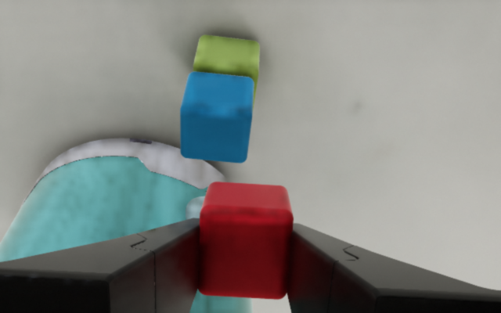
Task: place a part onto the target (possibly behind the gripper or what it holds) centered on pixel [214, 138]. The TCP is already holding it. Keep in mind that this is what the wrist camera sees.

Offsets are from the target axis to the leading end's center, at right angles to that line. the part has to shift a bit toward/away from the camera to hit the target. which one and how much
toward, 1.1 mm
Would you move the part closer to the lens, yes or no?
Yes
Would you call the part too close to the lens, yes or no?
No
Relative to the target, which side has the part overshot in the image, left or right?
Right
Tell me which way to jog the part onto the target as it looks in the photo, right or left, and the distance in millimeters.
Left, 13.6 millimeters
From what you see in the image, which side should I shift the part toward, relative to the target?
The left
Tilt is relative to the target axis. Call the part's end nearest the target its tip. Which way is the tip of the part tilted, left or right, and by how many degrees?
Right, 2 degrees
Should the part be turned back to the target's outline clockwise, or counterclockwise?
clockwise
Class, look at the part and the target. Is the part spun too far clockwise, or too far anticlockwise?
anticlockwise
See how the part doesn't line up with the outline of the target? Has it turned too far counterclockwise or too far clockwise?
counterclockwise
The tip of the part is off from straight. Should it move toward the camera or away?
toward
